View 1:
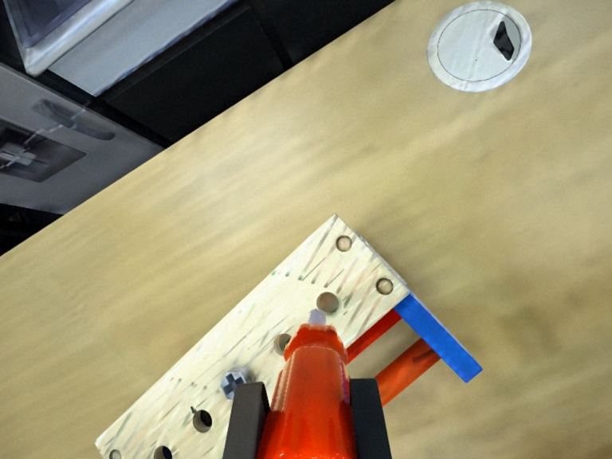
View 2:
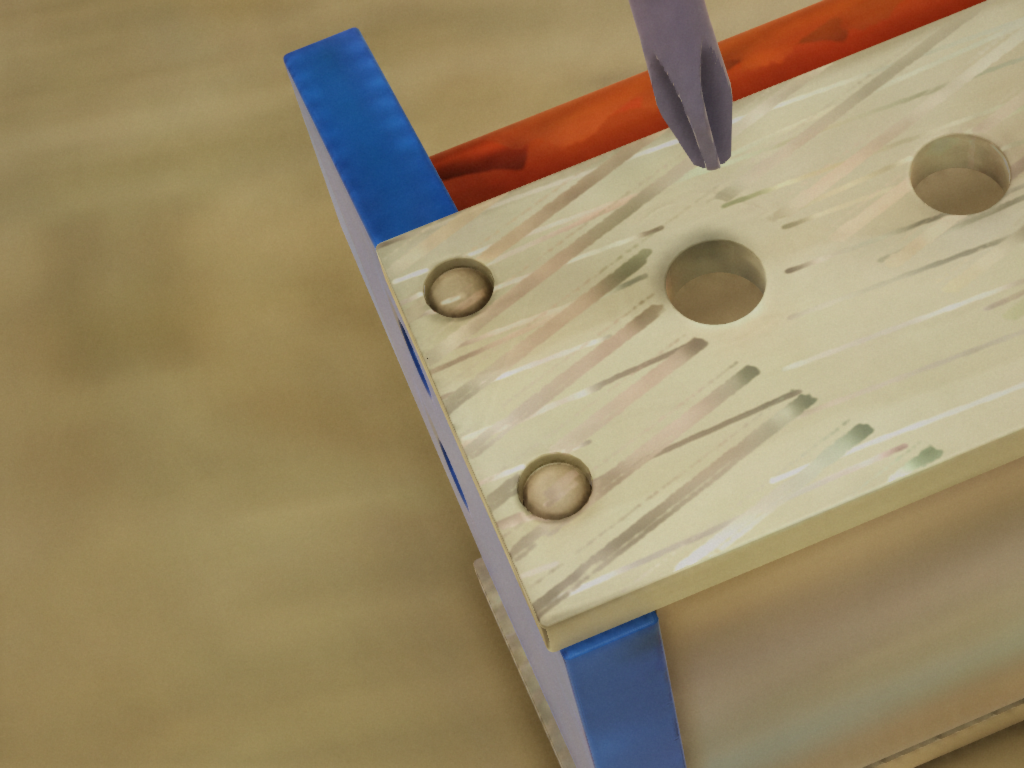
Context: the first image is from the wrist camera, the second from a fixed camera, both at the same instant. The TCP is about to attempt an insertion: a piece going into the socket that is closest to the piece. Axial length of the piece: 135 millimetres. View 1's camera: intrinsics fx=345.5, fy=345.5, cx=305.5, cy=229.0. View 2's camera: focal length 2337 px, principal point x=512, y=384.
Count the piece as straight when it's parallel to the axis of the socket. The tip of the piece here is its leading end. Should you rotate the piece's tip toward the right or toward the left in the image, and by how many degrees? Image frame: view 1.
Toward the right, 13°
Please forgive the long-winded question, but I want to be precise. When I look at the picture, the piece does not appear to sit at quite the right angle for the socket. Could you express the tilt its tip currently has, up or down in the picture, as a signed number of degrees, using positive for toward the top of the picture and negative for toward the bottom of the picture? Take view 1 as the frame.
+10°
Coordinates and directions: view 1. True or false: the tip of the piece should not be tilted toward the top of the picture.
True
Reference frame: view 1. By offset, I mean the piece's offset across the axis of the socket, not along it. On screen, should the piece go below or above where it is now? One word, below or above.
above
